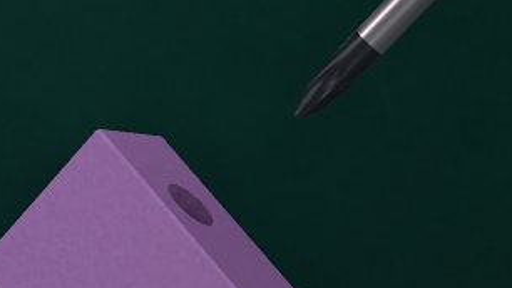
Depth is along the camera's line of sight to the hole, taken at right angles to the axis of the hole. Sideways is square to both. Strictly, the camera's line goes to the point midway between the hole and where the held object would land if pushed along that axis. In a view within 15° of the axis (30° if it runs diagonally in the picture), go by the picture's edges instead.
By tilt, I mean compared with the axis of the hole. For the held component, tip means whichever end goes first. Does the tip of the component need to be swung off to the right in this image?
Yes.

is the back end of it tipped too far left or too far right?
right

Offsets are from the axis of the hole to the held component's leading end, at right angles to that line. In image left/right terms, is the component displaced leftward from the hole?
No

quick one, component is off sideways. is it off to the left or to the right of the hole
to the right

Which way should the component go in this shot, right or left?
It should go left.

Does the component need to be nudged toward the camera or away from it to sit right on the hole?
Away from it

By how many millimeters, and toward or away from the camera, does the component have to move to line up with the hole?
3.4 mm away from the camera.

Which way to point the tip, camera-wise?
Away from the camera.

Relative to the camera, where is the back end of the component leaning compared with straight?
Away from the camera
